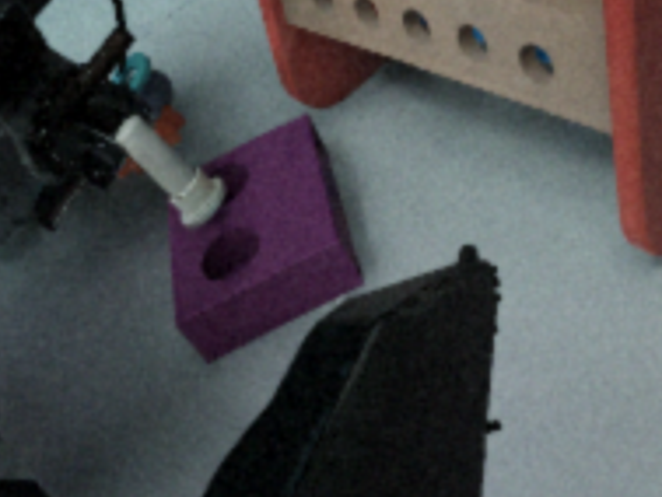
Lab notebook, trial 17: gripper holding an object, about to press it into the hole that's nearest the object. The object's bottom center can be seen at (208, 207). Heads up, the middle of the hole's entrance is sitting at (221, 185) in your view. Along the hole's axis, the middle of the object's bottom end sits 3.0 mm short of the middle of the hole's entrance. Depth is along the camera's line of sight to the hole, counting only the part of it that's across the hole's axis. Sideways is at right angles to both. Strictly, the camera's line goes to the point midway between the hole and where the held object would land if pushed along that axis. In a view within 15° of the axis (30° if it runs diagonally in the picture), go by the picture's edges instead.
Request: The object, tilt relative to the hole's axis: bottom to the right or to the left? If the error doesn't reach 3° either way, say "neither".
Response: Right
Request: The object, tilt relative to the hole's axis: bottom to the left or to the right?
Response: Right
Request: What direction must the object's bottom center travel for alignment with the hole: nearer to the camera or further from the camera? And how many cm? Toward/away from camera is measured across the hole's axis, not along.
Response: Hard to tell from this view: somewhere between 0.10 cm further and 1.50 cm further. A closer look or another angle would help.
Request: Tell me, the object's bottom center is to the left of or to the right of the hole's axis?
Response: Left
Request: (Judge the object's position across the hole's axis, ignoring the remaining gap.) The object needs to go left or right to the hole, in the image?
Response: Right
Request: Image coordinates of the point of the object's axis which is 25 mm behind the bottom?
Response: (173, 173)
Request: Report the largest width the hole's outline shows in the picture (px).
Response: 62
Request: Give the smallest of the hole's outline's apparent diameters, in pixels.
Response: 34
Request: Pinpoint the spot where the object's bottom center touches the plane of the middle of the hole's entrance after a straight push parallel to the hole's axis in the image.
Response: (211, 211)
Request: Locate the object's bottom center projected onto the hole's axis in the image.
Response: (219, 181)
